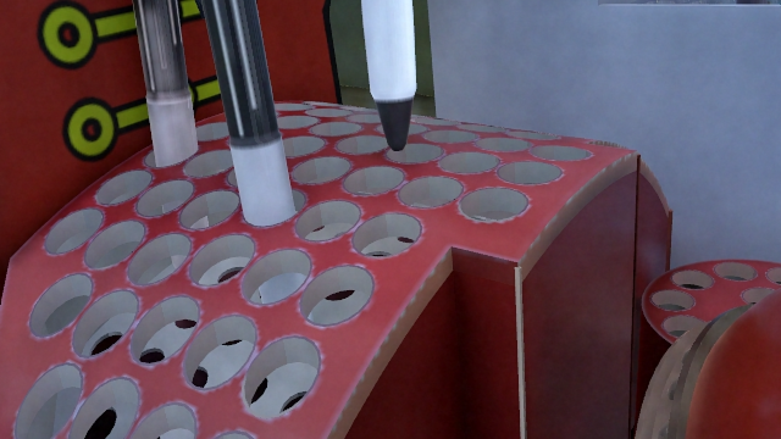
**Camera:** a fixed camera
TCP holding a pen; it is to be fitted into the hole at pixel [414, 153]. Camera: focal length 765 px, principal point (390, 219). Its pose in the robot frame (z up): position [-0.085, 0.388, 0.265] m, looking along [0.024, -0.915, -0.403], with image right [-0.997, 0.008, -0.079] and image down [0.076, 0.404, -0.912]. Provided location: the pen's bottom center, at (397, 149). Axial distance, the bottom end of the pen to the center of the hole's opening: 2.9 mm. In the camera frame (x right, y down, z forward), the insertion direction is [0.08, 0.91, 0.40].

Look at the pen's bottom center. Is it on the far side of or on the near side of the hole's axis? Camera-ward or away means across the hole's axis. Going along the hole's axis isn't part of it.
Near side

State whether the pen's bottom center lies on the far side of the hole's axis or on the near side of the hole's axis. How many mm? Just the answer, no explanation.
Near side, 5 mm

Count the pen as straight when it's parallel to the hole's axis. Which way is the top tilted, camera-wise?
Away from the camera.

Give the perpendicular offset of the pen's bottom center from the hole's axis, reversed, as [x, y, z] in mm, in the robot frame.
[-3.7, -5.3, 0.0]

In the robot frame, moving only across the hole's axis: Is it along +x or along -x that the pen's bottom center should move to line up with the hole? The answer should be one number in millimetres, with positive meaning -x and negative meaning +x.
4

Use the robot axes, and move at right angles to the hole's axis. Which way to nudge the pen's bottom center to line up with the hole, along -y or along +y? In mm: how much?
-y, 5 mm

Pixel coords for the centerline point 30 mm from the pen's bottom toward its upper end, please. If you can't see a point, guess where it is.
(387, 11)

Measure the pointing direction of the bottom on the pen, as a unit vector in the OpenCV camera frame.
[0.08, 0.95, 0.30]

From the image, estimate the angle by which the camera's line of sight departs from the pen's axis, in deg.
78°

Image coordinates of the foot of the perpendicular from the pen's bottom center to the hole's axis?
(413, 141)

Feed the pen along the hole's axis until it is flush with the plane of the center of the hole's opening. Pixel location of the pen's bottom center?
(398, 162)

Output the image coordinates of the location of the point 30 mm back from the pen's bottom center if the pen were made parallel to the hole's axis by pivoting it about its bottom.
(387, 13)
